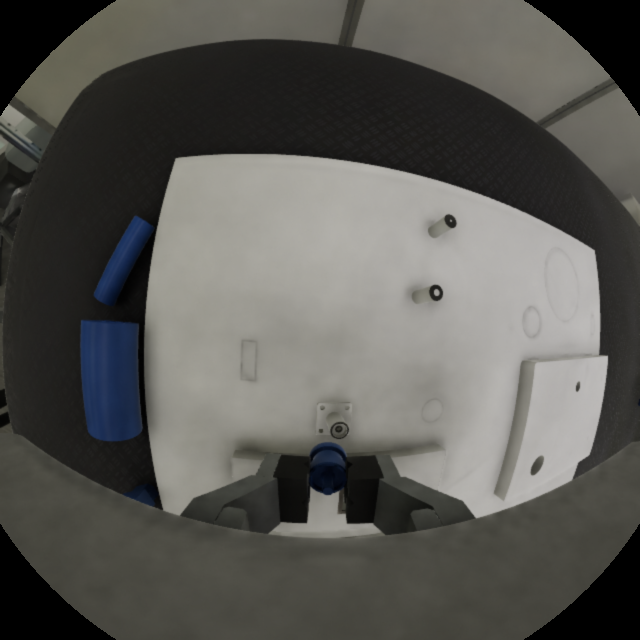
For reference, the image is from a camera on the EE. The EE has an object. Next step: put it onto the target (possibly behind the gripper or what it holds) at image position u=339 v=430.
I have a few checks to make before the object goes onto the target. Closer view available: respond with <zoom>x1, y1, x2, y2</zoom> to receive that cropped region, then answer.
<zoom>250, 410, 370, 530</zoom>
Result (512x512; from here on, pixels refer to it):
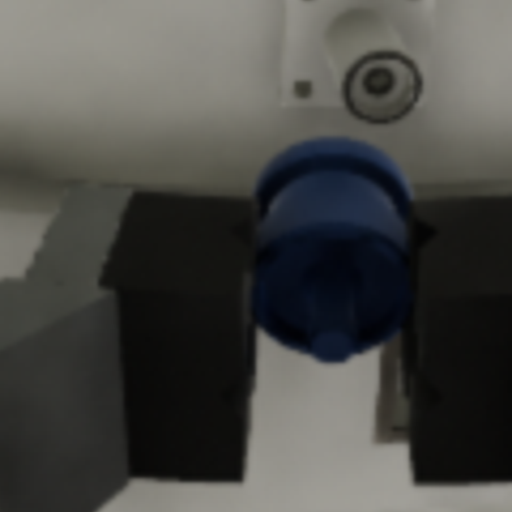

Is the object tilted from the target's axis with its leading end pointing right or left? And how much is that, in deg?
Right, 8°

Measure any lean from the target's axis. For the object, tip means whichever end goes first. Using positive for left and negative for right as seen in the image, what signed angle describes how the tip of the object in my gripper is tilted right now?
-8°

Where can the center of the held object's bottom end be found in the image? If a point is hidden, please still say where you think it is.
(331, 204)

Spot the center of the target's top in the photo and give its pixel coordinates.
(383, 89)

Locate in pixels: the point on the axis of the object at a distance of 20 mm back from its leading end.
(332, 330)

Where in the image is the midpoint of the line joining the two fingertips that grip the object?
(331, 261)

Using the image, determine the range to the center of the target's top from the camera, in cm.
11.9 cm

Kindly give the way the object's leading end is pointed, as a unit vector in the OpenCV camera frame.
[0.03, 0.02, 1.00]
